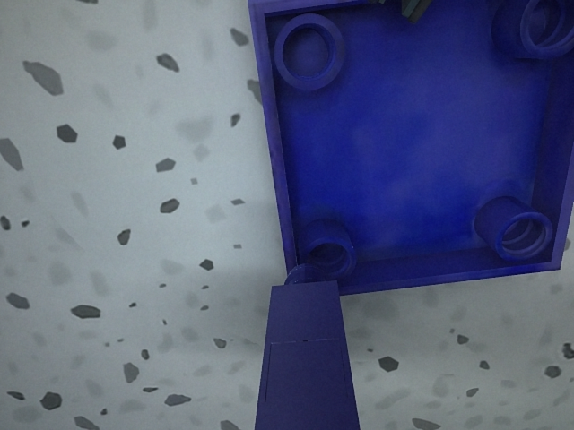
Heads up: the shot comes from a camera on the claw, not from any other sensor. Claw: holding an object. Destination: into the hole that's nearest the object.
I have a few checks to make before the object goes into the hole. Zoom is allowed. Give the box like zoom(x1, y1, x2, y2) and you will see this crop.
zoom(200, 190, 400, 390)
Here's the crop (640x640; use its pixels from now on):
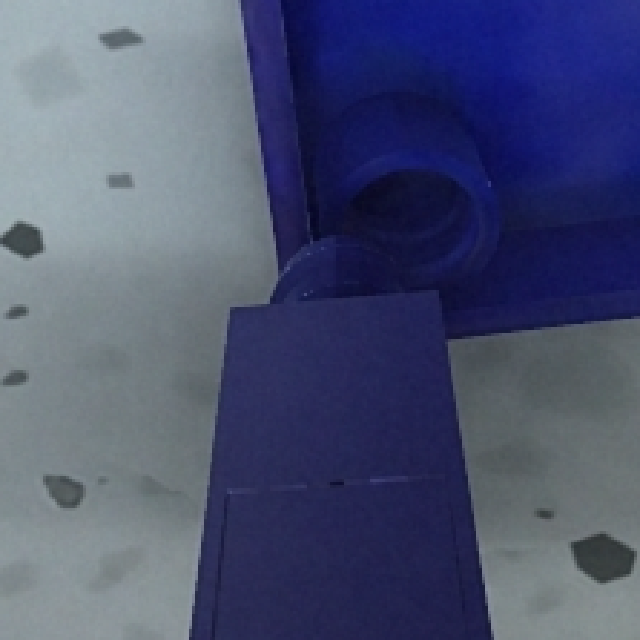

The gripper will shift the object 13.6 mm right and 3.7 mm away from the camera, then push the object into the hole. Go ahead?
Not yet. Tilt the object's back end 3° right, pivoting on its leading end. Then make that move, and guide it straight in.
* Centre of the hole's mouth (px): (410,229)
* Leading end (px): (341,287)
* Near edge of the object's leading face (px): (330,234)
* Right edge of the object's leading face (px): (403,278)
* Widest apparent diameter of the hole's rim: 138 px
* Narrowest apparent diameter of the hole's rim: 118 px
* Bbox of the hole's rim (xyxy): [341, 168, 479, 288]
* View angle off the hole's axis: 32°
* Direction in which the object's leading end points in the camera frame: [0.03, -0.40, 0.92]
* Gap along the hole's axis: 19.7 mm
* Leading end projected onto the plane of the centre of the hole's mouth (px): (333,226)
